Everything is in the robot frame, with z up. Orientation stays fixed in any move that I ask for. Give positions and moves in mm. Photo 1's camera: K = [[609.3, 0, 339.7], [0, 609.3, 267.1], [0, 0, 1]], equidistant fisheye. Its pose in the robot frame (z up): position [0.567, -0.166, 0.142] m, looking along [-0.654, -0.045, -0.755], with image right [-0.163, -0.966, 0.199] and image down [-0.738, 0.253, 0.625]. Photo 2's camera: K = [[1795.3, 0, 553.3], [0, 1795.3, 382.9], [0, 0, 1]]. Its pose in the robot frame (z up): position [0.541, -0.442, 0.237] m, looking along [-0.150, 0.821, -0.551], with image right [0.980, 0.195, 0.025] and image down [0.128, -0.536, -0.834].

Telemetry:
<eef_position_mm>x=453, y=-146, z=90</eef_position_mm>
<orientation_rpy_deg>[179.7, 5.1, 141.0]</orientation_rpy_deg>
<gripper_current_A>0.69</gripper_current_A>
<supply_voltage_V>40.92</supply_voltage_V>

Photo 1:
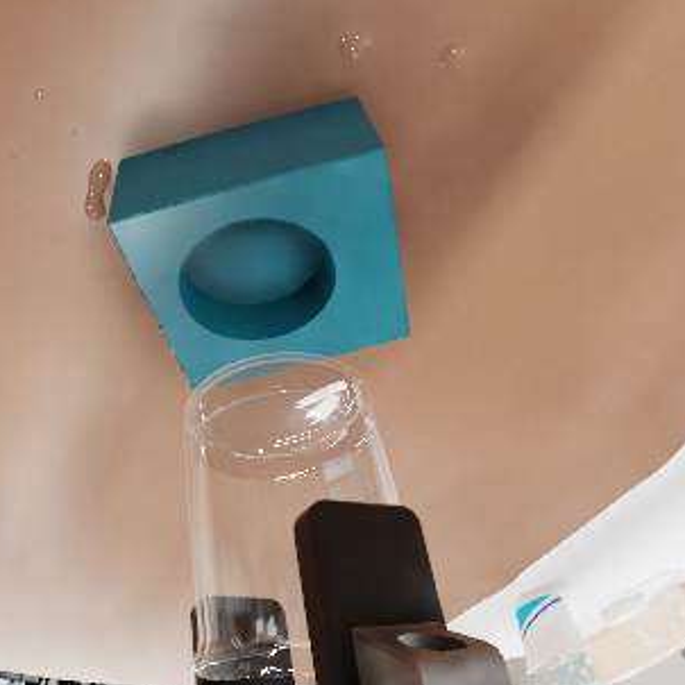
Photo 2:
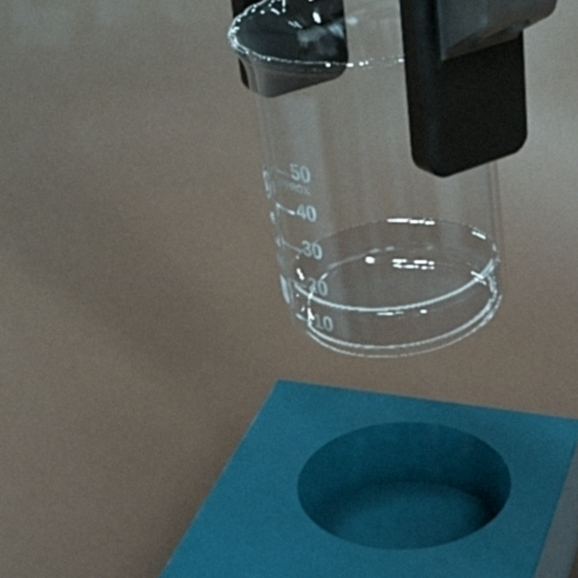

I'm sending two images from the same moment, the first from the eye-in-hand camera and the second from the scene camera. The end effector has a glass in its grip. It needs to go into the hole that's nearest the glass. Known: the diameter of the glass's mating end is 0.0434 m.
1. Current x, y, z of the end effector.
x=453, y=-146, z=90
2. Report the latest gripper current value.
0.69 A
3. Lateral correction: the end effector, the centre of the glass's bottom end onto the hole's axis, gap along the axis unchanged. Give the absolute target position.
x=453, y=-146, z=90
